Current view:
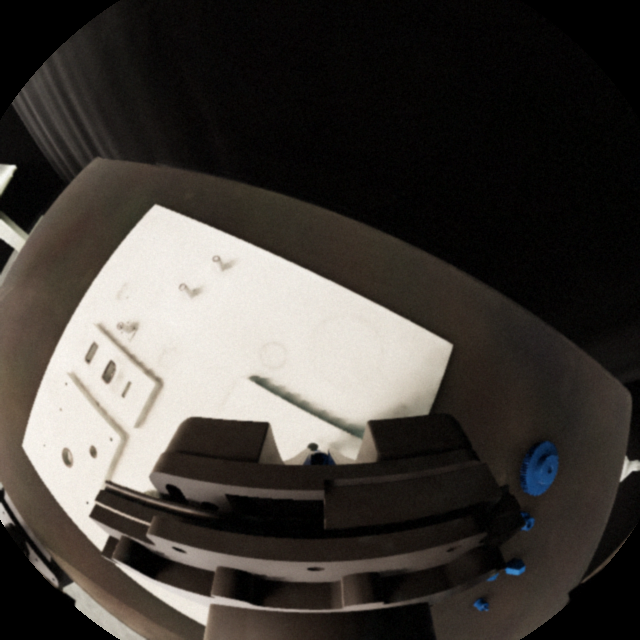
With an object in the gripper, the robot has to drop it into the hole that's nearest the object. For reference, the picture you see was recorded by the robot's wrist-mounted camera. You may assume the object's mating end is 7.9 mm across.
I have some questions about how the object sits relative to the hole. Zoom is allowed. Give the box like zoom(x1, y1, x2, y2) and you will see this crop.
zoom(280, 420, 380, 520)
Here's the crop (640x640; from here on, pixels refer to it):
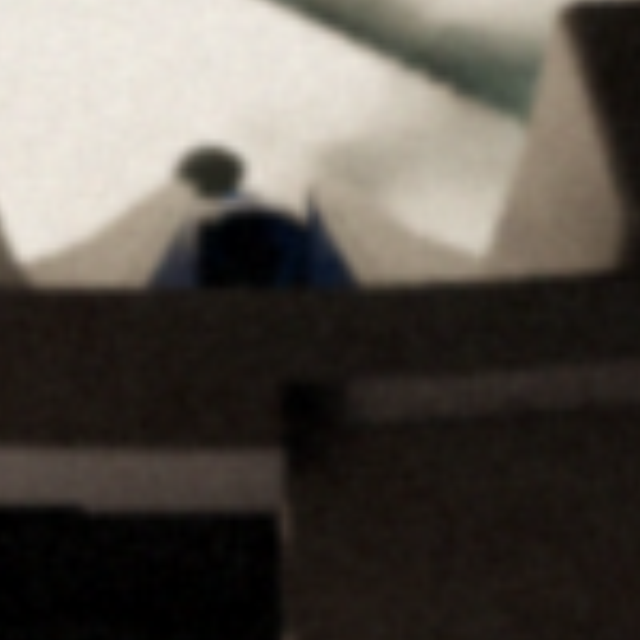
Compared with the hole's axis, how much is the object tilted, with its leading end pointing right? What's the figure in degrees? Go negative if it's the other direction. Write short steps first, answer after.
Leading end at [244, 223]
20 mm back along its center line: [250, 255]
If it were straight, that would be at [252, 257]
The difference has a component of 1.3 px left
At about 10.32 px/mm, that's 1.3 / 10.32 = 0.1 mm
Its tail end leans asin(0.1 / 20) = 0° that way
So: 0
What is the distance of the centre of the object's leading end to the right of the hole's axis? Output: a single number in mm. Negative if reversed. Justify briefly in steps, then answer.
Leading end at [244, 223], hole at [212, 182]
Gap along the axis ≈ 11.2 mm
Pushed straight in, it lands at [240, 207]
Its miss has a component of 27.9 px right
Scale that way ≈ 8.7 px/mm
Offset = 27.9 / 8.7 = 3.2 mm
So: 3.2
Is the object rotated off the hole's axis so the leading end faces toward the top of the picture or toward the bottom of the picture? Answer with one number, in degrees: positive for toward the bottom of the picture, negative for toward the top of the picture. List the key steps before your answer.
Leading end at [244, 223]
20 mm back along its center line: [250, 255]
If it were straight, that would be at [252, 257]
The difference has a component of 2.6 px toward the top of the picture
At about 9.65 px/mm, that's 2.6 / 9.65 = 0.3 mm
Its tail end leans asin(0.3 / 20) = 1° that way, so its leading end points toward the bottom of the picture
So: 1
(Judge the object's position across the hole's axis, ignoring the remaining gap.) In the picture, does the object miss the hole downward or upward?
It misses downward in the picture.
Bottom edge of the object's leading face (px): [244, 258]
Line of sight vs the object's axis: 9°
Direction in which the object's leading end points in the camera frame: [-0.04, 0.35, 0.94]
